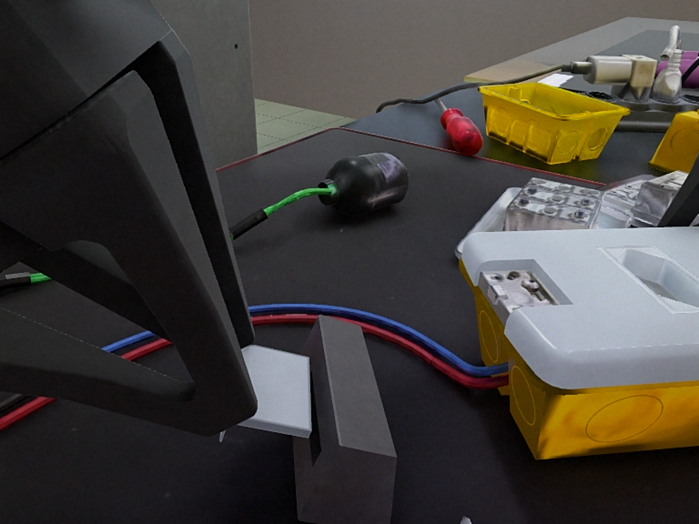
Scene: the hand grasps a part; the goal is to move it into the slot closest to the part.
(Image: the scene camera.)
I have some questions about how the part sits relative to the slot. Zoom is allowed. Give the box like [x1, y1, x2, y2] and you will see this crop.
[180, 270, 430, 520]
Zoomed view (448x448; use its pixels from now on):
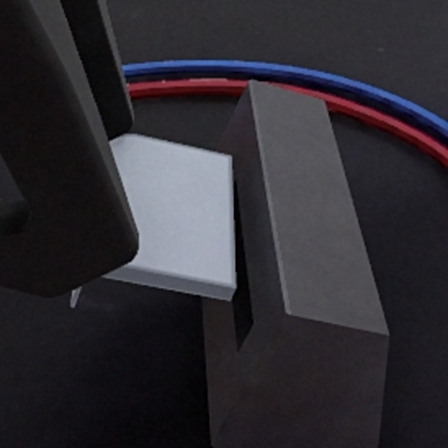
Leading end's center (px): [231, 222]
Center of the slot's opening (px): [236, 258]
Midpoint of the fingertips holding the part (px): [96, 201]
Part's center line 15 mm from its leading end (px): [132, 201]
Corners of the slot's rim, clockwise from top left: [235, 178], [253, 324], [237, 353], [222, 205]
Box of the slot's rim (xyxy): [222, 178, 253, 353]
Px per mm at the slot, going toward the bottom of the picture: 6.8
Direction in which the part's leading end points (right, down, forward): [0.93, 0.26, 0.24]
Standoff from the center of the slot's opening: 3.9 mm
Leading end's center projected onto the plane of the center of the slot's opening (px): [255, 228]
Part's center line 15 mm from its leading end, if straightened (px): [134, 199]
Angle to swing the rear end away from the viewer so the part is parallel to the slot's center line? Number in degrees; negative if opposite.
-4.3
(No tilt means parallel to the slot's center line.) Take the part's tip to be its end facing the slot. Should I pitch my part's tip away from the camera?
Yes.
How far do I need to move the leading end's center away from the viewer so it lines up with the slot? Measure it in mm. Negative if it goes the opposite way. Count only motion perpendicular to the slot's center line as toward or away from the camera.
+5.6
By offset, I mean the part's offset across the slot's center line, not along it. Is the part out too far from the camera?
No
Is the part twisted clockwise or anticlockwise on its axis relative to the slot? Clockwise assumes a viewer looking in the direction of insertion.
Clockwise
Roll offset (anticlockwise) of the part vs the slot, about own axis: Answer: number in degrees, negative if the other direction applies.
-2.7
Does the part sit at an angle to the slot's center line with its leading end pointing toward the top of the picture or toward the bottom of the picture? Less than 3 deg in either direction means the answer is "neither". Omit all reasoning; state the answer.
neither
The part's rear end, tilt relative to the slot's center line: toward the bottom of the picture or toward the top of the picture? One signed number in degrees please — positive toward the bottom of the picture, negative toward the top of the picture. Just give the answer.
+1.4
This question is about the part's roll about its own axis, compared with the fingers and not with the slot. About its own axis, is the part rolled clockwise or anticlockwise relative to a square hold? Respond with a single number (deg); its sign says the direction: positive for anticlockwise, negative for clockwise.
+0.8
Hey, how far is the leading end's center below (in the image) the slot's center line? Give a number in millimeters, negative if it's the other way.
-5.0
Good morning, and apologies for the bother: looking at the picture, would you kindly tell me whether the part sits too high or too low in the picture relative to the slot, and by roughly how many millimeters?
Too high, by 5.0 mm
